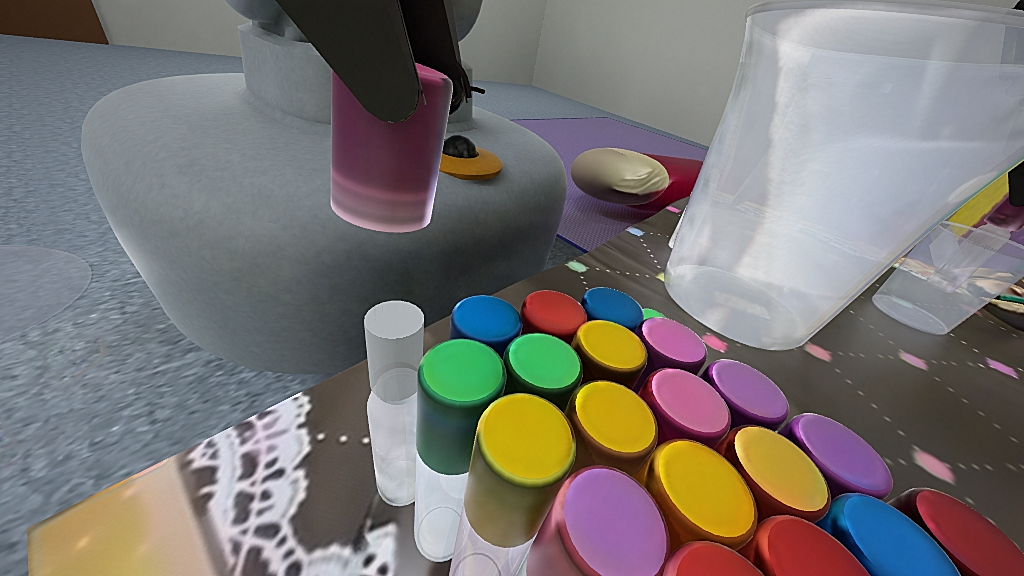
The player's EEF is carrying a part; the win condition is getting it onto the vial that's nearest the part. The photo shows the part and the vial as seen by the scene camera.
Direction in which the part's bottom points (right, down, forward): [-0.28, 0.80, 0.54]
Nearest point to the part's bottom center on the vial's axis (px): (391, 212)
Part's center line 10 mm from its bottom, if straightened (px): (380, 153)
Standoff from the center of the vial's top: 25.4 mm
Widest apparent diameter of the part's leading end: 101 px
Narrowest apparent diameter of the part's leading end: 41 px
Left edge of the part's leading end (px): (330, 202)
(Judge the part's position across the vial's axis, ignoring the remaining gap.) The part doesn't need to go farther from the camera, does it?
No, it doesn't.
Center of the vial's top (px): (395, 318)
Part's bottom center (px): (383, 209)
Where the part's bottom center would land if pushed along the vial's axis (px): (387, 316)
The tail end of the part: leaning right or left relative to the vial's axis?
Right
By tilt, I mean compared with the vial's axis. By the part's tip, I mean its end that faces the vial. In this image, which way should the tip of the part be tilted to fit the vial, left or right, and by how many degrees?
Right, 7 degrees
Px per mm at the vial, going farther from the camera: 3.0
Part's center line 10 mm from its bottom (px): (388, 154)
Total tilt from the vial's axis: 7 deg
